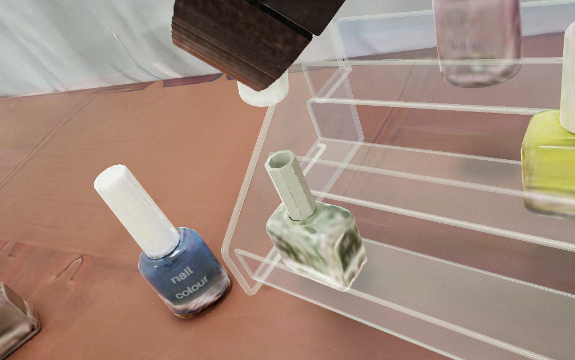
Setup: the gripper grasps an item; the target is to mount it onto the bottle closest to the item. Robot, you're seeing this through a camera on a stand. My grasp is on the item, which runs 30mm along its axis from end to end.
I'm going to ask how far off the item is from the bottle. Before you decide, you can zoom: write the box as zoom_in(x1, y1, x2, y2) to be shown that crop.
zoom_in(190, 30, 350, 190)
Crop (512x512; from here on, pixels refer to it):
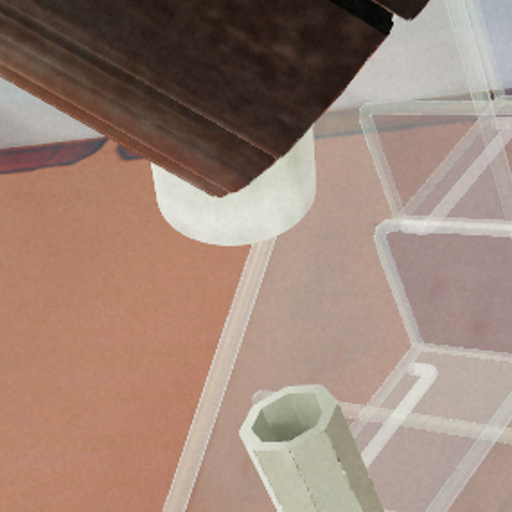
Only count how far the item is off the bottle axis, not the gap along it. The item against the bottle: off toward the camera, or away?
toward the camera
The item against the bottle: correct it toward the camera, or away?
away
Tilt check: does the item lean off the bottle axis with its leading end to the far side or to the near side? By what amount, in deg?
Far side, 18 deg
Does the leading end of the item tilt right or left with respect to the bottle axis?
Left
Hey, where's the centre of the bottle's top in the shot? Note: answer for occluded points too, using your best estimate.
(287, 417)
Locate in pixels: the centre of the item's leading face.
(236, 189)
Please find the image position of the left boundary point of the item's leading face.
(159, 209)
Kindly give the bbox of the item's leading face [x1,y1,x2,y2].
[157, 136, 315, 245]
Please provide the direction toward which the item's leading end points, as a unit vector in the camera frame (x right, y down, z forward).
[0.04, 0.59, 0.80]
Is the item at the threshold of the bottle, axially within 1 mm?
No
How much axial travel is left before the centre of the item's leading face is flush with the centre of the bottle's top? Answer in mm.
30.7 mm
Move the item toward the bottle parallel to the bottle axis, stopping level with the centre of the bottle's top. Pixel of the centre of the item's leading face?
(333, 415)
